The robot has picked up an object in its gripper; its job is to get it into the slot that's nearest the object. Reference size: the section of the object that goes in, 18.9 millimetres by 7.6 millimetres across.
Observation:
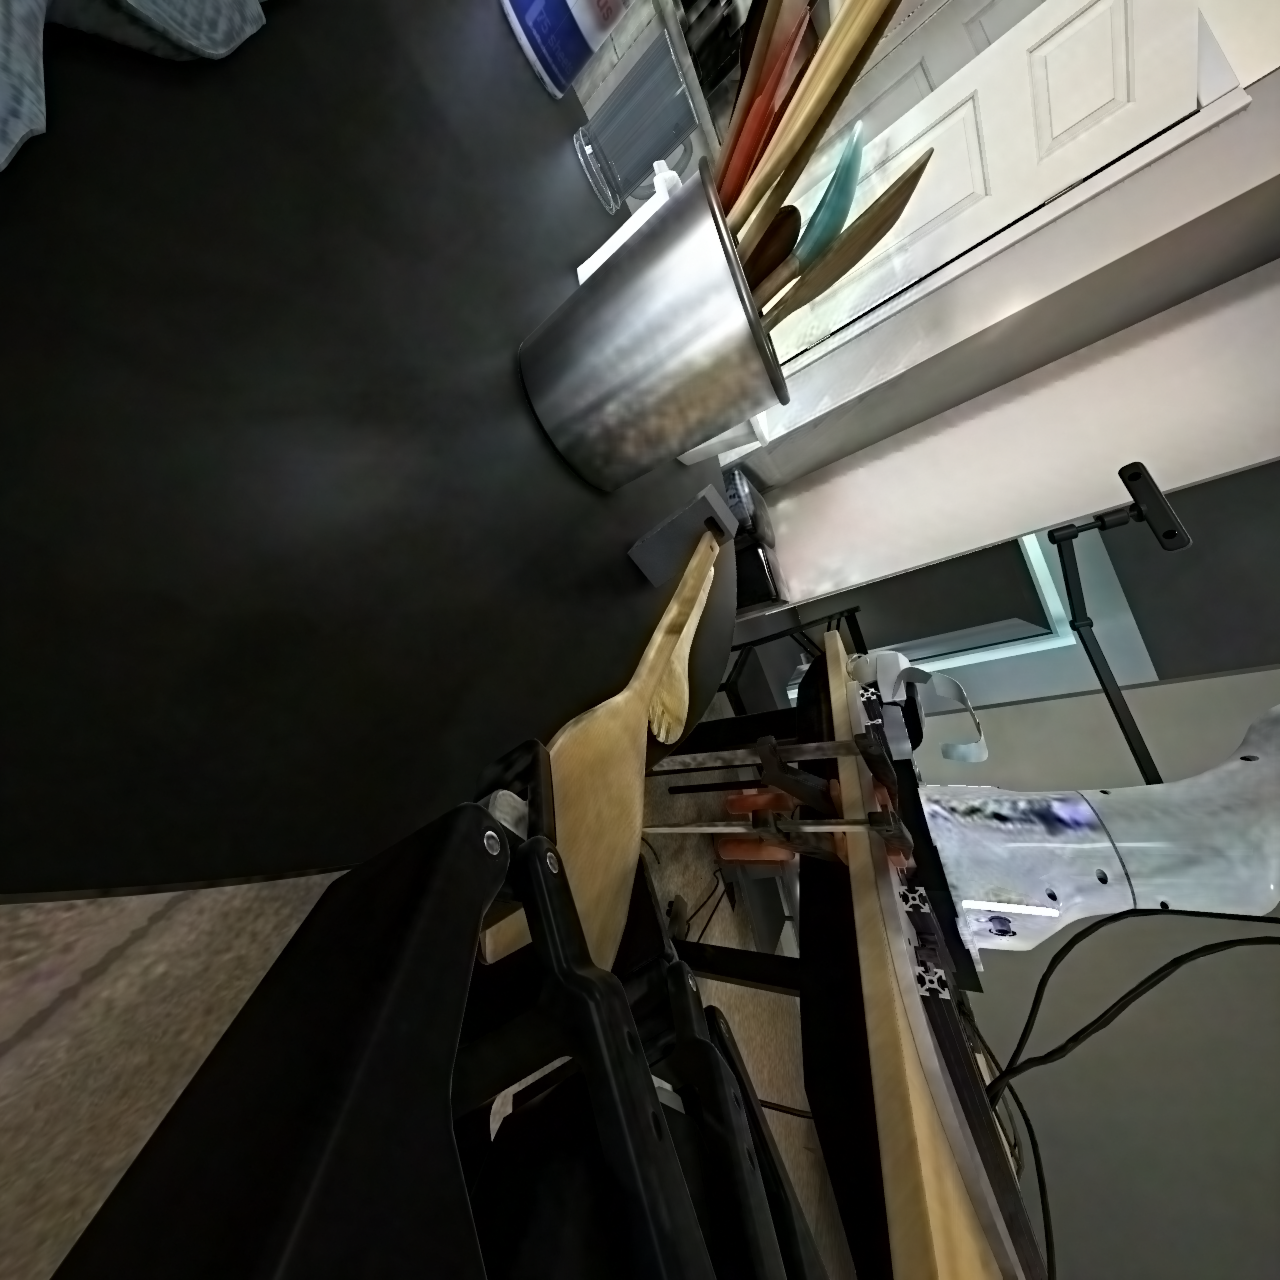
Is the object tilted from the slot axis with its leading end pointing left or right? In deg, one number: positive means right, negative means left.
0

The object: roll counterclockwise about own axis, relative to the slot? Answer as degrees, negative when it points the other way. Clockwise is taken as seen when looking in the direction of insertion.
-9

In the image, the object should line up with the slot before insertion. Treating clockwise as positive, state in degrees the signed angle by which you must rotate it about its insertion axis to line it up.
-9°

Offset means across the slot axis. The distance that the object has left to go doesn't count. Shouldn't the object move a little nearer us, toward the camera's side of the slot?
Yes

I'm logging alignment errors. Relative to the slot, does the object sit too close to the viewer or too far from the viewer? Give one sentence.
It sits too far from the viewer.

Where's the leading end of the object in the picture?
(711, 541)

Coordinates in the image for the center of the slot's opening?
(714, 528)

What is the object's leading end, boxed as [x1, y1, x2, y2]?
[704, 530, 719, 551]

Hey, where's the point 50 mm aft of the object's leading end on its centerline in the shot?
(700, 566)

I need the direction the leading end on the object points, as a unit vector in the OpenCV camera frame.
[0.30, -0.56, 0.77]

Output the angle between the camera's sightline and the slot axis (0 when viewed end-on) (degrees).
21°

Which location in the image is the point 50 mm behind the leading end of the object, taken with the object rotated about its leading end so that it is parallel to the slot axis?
(701, 565)
